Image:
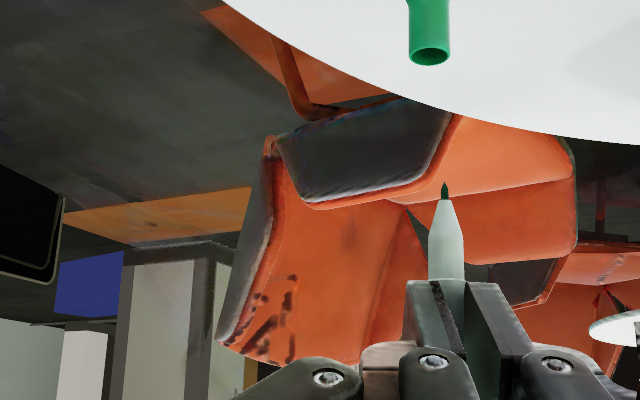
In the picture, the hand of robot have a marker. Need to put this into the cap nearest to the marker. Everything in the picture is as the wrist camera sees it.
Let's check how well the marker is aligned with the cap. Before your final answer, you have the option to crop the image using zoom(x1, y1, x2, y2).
zoom(230, 10, 540, 320)
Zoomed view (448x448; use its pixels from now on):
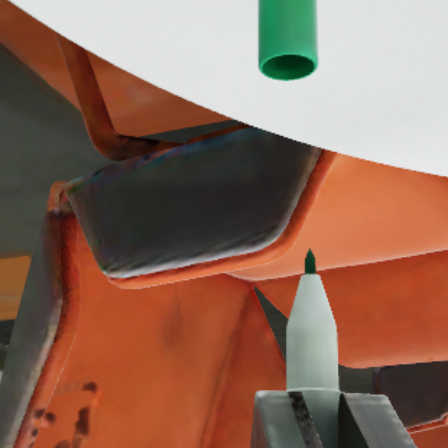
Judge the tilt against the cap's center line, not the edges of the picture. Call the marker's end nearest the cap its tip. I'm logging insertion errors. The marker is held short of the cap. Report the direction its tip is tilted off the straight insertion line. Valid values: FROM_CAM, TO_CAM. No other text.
TO_CAM
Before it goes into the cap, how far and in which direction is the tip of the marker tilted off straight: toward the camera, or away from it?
3° toward the camera
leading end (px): [309, 247]
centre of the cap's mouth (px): [288, 67]
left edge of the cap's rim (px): [261, 68]
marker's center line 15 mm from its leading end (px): [311, 334]
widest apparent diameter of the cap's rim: 52 px
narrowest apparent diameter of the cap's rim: 25 px
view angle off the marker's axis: 75 deg
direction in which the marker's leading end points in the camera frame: [0.02, -0.97, 0.24]
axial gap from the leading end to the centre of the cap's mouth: 0.0339 m
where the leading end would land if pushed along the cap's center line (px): [306, 67]
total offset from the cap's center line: 0.0033 m
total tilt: 3 deg
